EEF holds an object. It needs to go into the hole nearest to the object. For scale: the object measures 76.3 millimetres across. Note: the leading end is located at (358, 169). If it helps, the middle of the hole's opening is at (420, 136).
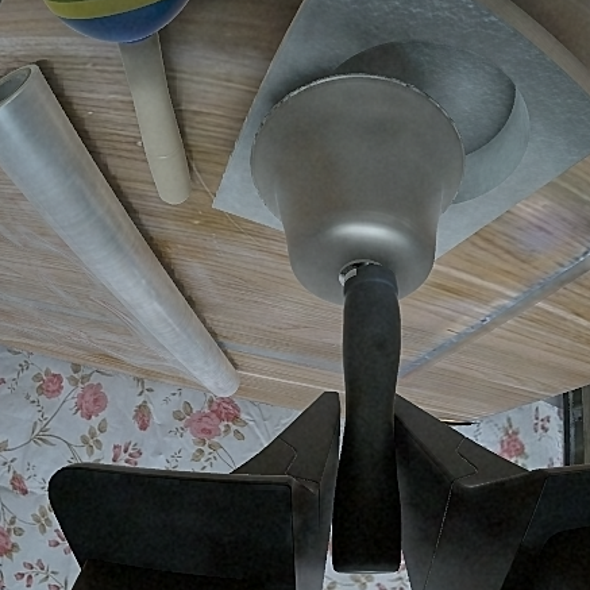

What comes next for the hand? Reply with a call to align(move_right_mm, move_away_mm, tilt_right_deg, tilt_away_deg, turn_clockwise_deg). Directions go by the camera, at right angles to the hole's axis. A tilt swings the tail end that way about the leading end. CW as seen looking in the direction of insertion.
align(21.5, -10.4, -6, 8, 0)
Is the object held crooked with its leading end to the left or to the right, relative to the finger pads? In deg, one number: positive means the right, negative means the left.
1
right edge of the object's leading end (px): (463, 171)
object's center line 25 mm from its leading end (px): (360, 214)
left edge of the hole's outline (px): (310, 132)
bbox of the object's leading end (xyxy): [250, 72, 464, 242]
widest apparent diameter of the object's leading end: 213 px
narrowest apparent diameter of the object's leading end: 169 px
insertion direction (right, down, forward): [0.12, -0.93, 0.34]
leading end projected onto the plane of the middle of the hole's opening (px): (359, 154)
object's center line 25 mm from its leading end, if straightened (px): (352, 222)
